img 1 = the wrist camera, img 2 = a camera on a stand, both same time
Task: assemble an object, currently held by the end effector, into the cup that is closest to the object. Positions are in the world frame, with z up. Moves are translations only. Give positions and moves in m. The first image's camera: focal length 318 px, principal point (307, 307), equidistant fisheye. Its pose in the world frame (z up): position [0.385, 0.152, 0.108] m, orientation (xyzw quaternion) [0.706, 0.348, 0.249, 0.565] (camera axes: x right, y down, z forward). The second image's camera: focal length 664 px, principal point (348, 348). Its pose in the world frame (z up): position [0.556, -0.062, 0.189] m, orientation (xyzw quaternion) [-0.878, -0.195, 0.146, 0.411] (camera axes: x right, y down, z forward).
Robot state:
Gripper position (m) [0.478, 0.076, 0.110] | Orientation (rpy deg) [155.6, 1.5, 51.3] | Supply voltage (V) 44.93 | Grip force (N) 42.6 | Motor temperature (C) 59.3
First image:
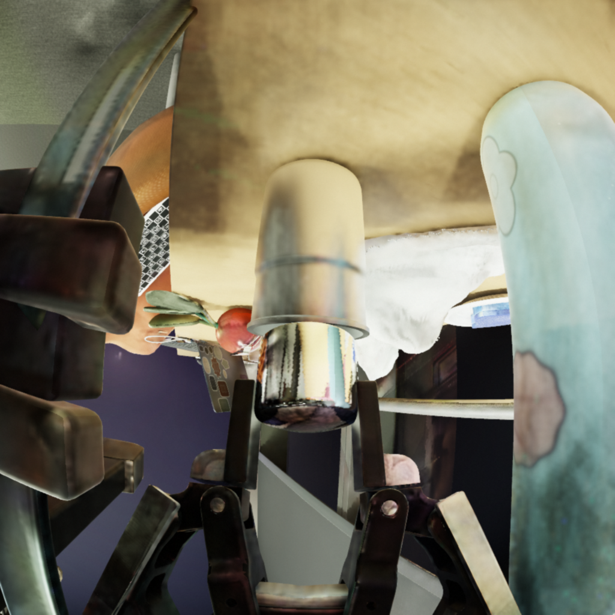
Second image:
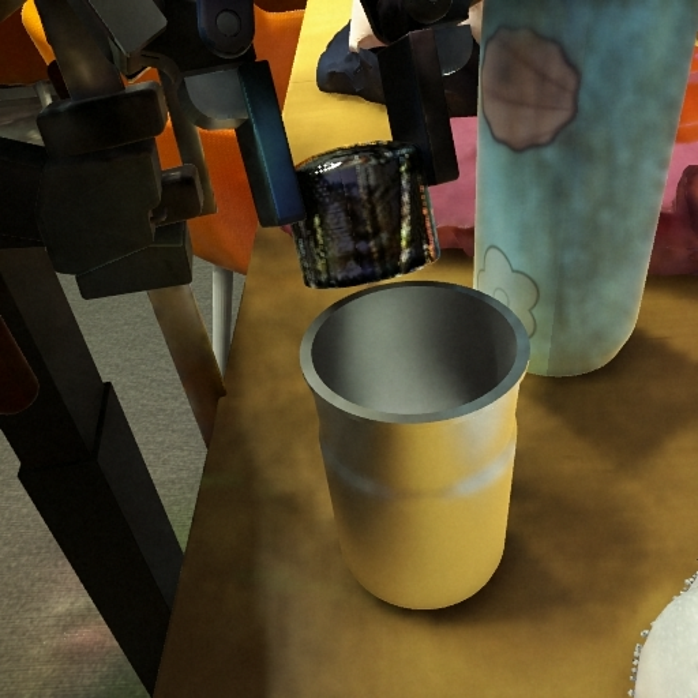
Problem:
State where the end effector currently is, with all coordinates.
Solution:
[0.478, 0.076, 0.110]

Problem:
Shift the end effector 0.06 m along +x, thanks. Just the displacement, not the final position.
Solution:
[0.060, 0.000, 0.000]
